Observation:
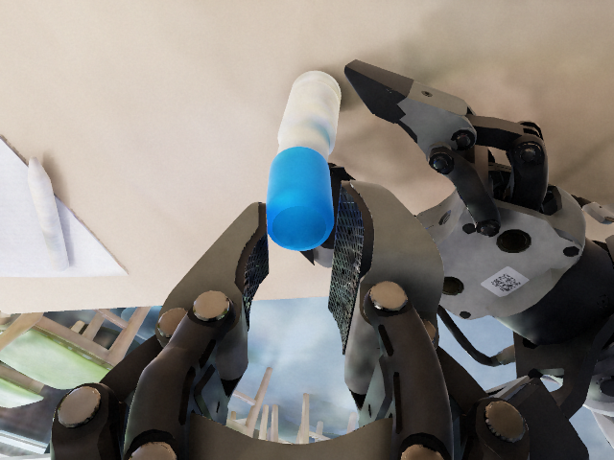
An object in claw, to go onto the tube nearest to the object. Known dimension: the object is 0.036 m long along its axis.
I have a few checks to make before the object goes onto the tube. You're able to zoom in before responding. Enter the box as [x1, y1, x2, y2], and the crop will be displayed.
[220, 90, 390, 260]
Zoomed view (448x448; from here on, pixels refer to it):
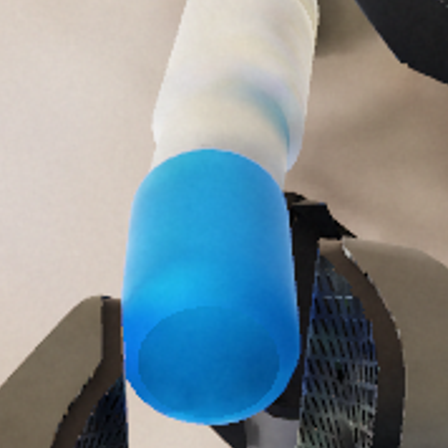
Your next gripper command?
Swing the object's back end 6° to the left and 10° away from the viewer, pivoting on its leading end. Then guide it straight on.
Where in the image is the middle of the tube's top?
[213, 195]
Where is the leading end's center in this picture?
[209, 220]
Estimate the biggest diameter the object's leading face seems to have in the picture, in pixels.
158 px
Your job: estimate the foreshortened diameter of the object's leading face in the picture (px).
138 px
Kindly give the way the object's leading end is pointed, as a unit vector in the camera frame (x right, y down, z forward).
[-0.01, -0.63, 0.78]
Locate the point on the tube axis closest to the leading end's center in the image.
[208, 219]
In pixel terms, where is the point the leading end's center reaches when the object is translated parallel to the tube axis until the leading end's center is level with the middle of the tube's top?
[214, 196]
